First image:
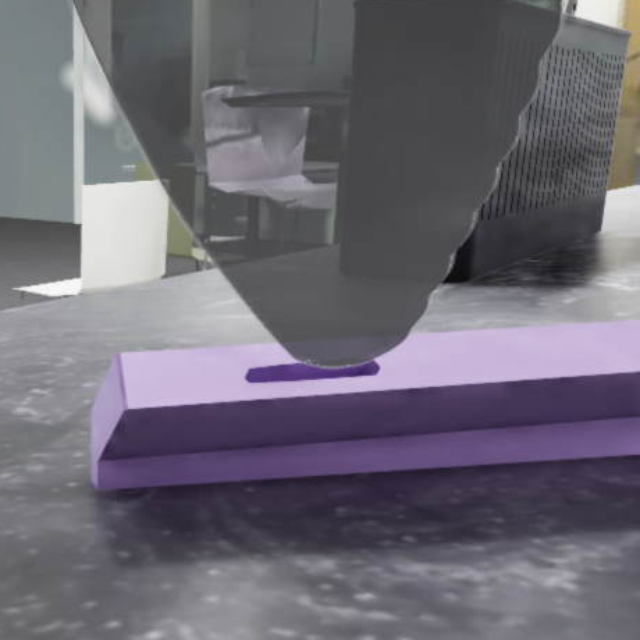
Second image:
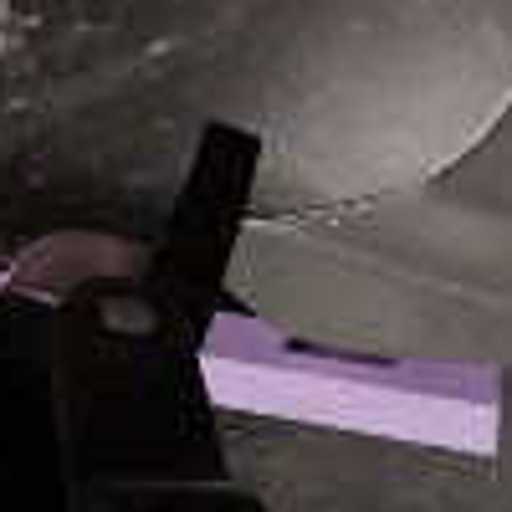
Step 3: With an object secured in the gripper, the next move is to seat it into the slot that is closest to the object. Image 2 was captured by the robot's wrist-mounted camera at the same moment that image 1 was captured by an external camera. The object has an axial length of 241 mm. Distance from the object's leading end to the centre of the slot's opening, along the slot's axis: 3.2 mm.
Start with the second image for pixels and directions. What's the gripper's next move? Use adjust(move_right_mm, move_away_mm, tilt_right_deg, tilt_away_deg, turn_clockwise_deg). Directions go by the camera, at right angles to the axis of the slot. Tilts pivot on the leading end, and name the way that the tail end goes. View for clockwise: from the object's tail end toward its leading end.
adjust(4.5, -2.7, -12, 19, 0)
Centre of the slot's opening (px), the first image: (312, 370)
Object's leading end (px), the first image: (349, 364)
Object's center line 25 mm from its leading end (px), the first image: (346, 281)
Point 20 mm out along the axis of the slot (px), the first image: (354, 324)
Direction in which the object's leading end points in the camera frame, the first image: [0.20, 0.50, 0.84]
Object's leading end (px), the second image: (313, 340)
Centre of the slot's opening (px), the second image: (339, 353)
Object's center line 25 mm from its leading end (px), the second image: (336, 324)
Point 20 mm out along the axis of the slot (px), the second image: (330, 313)
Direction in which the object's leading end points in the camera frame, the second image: [-0.22, 0.38, 0.90]
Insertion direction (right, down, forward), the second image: [0.05, 0.62, 0.78]
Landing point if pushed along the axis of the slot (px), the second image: (315, 346)
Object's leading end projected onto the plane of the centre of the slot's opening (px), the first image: (342, 371)
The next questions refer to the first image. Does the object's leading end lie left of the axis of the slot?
No
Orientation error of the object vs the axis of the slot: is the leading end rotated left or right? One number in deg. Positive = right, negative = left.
19.8
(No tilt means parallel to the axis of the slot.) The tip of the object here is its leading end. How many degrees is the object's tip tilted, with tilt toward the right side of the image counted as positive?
19.8°
